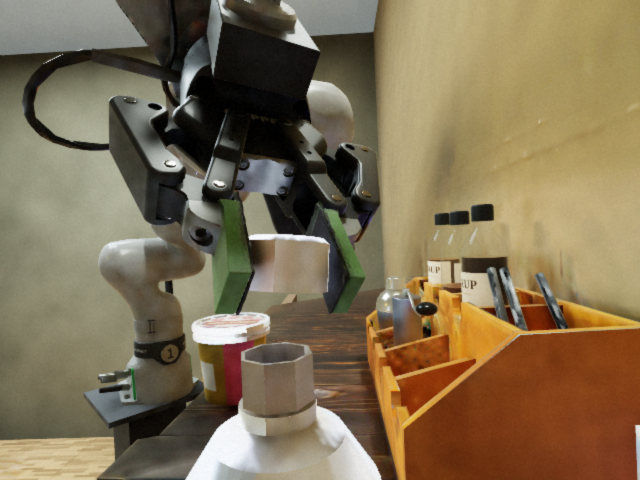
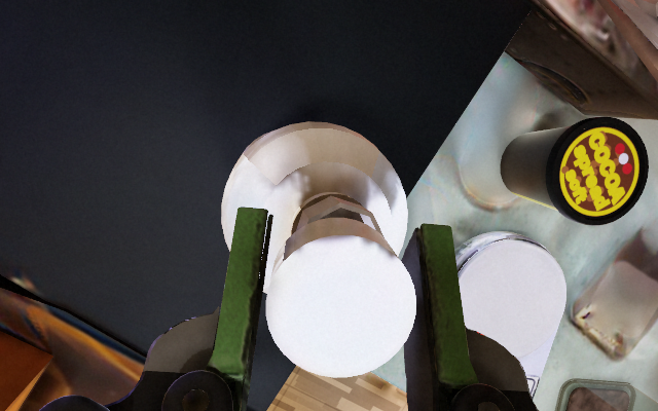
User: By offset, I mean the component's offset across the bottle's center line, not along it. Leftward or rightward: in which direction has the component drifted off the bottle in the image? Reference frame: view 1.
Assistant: Rightward
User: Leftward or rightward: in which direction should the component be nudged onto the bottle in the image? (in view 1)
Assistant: Leftward
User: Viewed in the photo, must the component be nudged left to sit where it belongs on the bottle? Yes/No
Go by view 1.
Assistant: Yes
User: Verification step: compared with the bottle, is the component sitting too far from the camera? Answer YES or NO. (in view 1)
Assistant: YES
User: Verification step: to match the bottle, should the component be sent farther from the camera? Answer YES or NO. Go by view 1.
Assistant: NO
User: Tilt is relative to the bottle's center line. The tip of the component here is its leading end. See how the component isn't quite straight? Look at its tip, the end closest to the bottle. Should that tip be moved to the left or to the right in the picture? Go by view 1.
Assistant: Right
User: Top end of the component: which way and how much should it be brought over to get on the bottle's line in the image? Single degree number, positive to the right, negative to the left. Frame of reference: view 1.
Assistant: -5.2°
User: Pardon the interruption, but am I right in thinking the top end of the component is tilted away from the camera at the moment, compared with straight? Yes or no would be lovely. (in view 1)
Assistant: Yes
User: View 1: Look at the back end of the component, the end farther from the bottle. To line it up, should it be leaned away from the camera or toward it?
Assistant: Toward it
